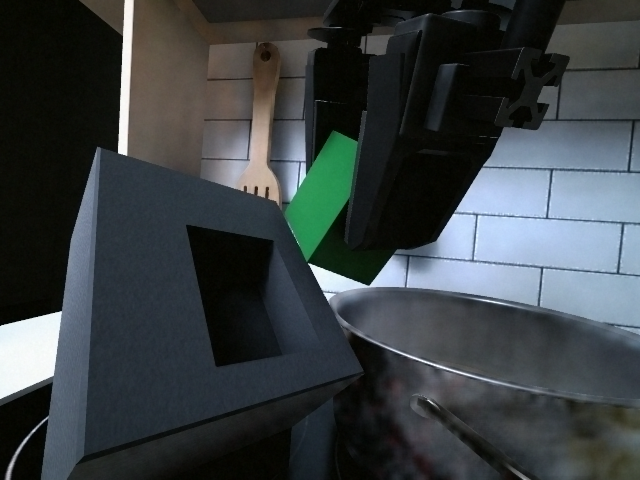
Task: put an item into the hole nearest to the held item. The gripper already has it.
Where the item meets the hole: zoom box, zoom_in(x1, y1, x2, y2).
zoom_in(120, 150, 440, 470)
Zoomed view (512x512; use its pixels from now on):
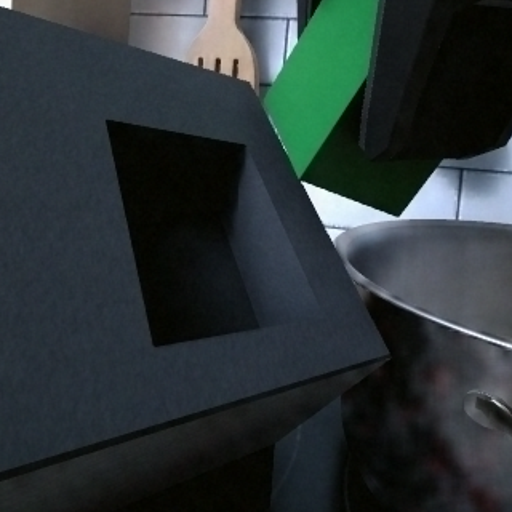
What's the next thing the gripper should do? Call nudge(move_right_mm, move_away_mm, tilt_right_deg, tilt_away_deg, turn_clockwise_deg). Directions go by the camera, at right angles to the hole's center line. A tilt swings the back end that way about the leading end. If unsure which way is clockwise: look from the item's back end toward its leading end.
nudge(-9.3, -32.8, 7, -9, -18)
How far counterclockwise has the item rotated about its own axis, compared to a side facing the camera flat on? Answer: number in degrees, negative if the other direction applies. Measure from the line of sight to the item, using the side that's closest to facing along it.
31.5
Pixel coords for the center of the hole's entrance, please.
(213, 216)
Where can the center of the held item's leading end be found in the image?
(324, 154)
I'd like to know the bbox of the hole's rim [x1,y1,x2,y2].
[105, 119, 324, 347]
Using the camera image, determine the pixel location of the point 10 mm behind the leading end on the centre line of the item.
(347, 119)
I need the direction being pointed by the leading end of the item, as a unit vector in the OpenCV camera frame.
[-0.52, 0.80, 0.29]
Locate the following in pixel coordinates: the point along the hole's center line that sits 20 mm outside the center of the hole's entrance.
(274, 138)
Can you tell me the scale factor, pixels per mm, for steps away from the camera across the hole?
3.9
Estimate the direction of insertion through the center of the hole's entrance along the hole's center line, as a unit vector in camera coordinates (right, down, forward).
[-0.58, 0.69, 0.43]
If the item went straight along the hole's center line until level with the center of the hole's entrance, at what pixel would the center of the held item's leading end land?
(307, 174)
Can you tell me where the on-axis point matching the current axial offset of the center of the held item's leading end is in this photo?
(233, 190)
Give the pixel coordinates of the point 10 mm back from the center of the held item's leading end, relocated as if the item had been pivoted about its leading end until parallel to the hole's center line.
(350, 124)
